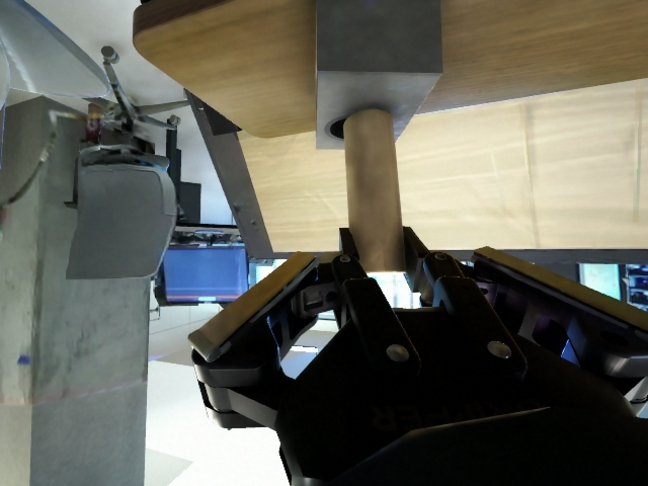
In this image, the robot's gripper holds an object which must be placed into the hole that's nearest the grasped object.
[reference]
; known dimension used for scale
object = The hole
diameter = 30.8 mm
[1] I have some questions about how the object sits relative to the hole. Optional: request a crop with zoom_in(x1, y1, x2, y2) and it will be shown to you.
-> zoom_in(230, 50, 530, 350)
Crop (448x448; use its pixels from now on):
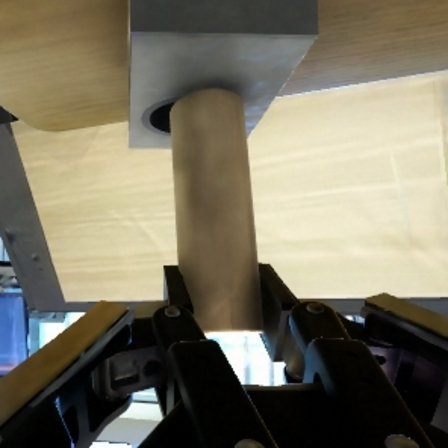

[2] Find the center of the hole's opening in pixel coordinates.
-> [184, 118]

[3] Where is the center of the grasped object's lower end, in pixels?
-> [206, 110]

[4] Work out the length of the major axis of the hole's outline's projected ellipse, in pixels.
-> 72 px

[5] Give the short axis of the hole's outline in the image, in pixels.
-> 33 px

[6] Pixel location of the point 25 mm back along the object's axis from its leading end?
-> [210, 168]

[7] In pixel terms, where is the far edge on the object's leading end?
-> [205, 130]

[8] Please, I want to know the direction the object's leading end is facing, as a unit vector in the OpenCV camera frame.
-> [-0.04, -0.98, 0.18]

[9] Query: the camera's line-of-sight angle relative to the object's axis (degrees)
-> 58°

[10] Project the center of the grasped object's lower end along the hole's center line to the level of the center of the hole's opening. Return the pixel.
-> [206, 103]

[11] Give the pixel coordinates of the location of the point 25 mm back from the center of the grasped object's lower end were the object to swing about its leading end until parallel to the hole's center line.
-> [207, 171]

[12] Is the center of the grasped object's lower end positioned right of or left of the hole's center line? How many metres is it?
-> Right, 0.0089 m

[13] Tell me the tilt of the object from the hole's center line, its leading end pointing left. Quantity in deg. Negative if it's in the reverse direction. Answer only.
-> 3

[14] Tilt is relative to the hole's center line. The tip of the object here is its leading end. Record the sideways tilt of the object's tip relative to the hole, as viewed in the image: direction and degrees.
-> Left, 3°

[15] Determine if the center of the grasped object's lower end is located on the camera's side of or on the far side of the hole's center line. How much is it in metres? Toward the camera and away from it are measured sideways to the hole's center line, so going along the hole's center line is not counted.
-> Camera's side, 0.0122 m

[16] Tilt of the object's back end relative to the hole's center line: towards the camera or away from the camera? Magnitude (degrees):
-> Towards, 6°

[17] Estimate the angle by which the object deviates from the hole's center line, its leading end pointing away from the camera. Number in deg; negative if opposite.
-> 6
